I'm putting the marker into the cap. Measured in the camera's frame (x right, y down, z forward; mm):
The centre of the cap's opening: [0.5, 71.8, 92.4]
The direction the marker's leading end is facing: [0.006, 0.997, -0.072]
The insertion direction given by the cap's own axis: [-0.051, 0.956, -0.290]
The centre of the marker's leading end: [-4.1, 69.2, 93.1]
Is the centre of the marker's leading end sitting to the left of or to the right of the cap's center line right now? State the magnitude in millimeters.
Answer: Left, 4.8 mm
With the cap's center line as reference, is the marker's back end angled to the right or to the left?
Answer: Left
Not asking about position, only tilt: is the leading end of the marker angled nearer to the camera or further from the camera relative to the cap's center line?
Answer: Further
